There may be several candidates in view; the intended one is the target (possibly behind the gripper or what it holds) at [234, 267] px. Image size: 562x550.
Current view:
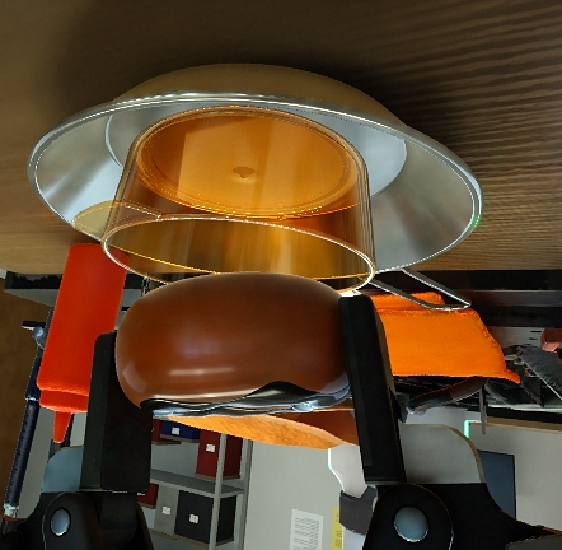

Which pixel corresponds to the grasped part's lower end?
(239, 297)
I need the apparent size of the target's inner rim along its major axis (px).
263 px
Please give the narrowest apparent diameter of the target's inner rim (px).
74 px
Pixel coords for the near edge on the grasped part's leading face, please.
(242, 265)
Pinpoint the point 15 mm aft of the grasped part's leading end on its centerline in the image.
(241, 355)
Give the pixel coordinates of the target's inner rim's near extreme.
(238, 221)
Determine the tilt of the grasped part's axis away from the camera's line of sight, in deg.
73 deg
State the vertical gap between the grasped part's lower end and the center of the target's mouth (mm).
16 mm
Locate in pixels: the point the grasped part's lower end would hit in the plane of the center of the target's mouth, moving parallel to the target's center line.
(245, 240)
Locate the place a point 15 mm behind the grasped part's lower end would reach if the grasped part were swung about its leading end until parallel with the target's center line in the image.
(233, 356)
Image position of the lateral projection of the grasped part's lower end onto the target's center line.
(229, 315)
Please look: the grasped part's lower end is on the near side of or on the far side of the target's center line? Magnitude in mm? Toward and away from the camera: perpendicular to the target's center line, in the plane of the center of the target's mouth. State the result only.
Near side, 28 mm
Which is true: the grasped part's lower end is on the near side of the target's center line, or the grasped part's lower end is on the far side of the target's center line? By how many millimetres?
Near side, 28 mm
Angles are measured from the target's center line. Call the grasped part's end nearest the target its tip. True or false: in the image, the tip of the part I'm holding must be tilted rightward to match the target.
True
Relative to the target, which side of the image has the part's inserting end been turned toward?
Left
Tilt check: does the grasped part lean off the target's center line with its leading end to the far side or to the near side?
Far side
